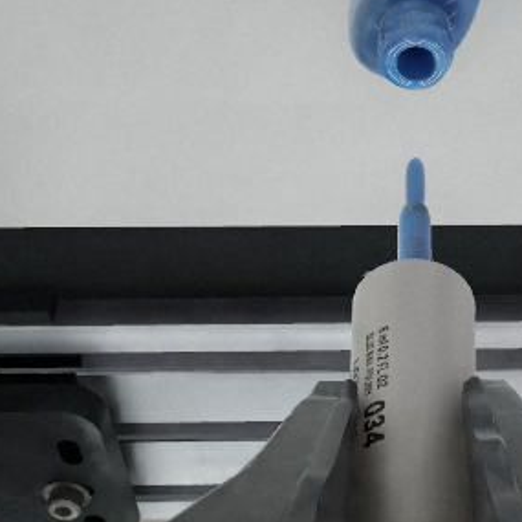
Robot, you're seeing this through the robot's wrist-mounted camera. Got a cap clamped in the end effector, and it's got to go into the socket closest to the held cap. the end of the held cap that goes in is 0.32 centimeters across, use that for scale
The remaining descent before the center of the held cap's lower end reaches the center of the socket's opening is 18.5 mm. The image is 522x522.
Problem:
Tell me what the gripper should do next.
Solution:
Swing the cap's back end 2° further from the camera, pivoting on its leading end. Shift the cap 5.9 mm nearer to the camera. Then push it straight in.

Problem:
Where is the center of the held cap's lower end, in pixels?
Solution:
[415, 160]

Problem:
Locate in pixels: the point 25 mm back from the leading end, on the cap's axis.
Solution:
[414, 261]

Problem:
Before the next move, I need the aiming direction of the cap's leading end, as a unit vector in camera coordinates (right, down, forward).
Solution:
[0.00, -0.68, 0.73]

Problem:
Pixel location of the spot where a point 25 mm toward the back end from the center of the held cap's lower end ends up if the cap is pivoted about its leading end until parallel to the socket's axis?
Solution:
[415, 267]

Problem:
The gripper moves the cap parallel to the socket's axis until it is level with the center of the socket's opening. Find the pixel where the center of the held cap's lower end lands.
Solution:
[415, 94]
